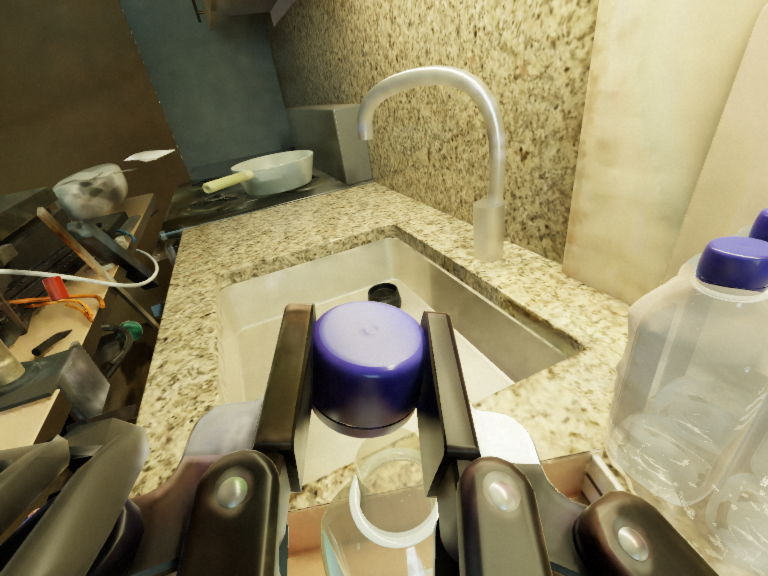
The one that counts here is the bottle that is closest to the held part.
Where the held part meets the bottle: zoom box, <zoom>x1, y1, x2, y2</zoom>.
<zoom>260, 310, 510, 560</zoom>
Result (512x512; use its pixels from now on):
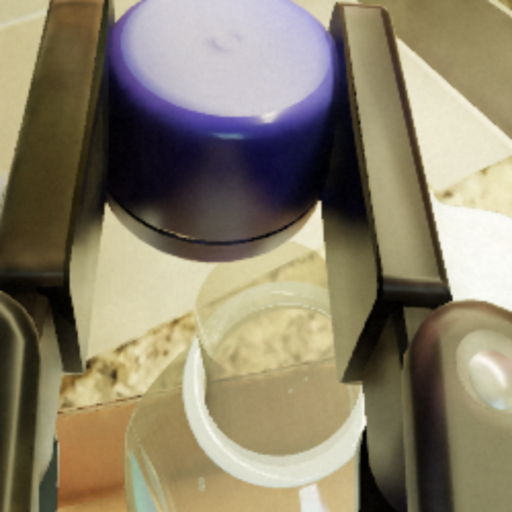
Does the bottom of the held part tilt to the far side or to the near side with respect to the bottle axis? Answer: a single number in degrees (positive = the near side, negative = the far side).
-4.8
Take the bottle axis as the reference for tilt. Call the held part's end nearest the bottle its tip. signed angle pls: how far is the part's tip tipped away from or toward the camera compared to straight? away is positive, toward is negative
+4.8°
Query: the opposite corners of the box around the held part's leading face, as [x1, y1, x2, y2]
[98, 92, 321, 267]
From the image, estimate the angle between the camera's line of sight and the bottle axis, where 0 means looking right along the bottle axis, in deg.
35.3
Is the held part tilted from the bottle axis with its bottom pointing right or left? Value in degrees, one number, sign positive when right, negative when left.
-13.6
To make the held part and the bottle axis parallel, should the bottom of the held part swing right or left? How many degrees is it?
13.6° right
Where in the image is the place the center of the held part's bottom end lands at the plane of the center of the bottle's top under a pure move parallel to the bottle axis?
[243, 306]
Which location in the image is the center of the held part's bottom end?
[211, 168]
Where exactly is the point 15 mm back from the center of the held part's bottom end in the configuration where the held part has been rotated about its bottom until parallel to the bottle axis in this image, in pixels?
[191, 81]
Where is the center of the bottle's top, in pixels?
[267, 302]
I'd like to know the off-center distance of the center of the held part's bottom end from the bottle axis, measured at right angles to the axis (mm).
4
